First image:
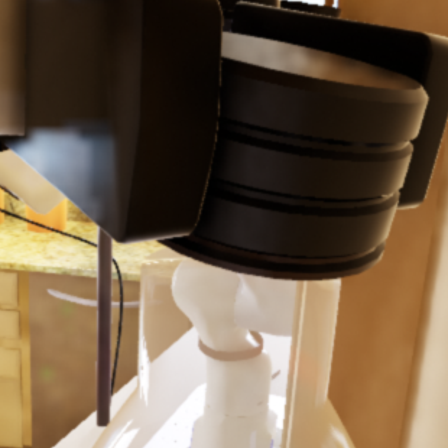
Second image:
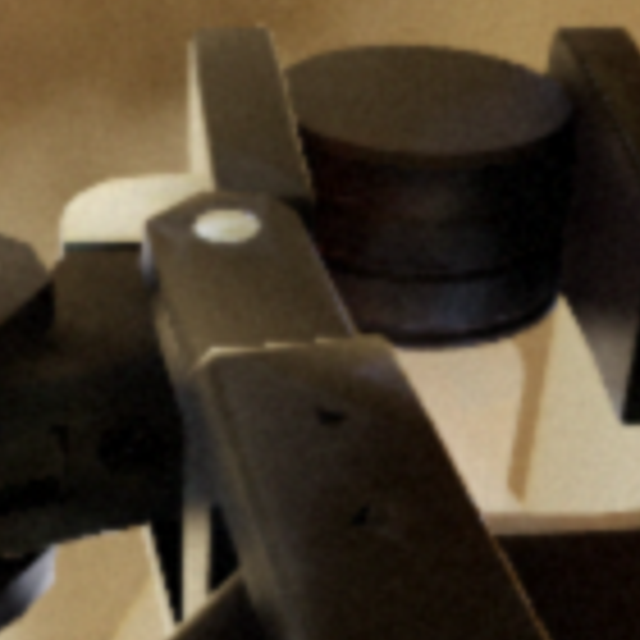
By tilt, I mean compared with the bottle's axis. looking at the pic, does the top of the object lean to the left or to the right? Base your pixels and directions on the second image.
left
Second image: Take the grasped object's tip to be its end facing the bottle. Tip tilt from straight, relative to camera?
10.2° toward the camera.
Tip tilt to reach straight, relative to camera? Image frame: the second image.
10.2° away from the camera.
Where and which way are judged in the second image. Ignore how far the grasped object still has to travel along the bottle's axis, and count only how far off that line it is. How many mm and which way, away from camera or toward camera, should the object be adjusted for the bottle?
4.2 mm toward the camera.
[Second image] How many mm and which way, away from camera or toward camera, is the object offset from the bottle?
4.2 mm away from the camera.
